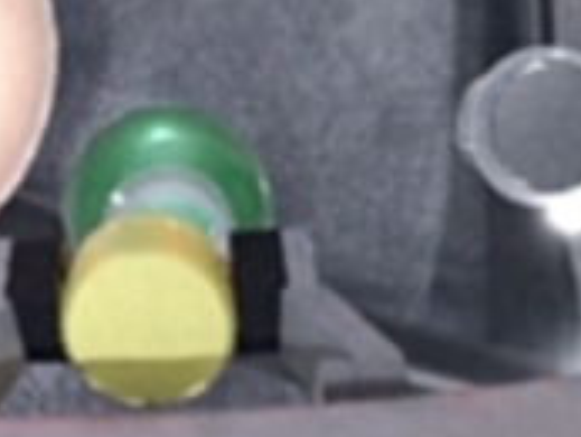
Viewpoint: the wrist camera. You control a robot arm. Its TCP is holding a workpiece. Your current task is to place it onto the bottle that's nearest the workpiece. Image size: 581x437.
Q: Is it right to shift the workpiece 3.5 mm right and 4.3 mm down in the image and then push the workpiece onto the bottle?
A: No. That move goes the wrong way. Swing the workpiece's tail end 9 deg up in the image, pivoting on its leading end. Move the workpiece 3.5 mm right and 4.3 mm up in the image. Then slide it straight on.
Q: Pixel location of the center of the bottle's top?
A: (168, 241)
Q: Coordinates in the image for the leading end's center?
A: (150, 292)
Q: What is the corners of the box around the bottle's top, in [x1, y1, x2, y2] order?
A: [112, 186, 224, 296]
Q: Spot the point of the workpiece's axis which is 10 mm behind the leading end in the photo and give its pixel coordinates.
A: (148, 311)
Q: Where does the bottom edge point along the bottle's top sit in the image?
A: (169, 297)
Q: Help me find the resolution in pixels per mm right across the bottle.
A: 4.4
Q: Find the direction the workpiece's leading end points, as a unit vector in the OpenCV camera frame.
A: [-0.14, -0.14, 0.98]
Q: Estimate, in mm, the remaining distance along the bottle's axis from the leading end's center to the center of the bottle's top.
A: Hard to tell when looking along the axis: probably 34 to 57 mm. A side view would settle it.
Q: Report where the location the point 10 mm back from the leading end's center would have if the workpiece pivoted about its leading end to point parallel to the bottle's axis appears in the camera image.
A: (149, 303)
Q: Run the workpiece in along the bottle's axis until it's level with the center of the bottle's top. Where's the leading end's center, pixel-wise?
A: (153, 260)
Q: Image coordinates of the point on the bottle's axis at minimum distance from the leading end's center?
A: (168, 269)
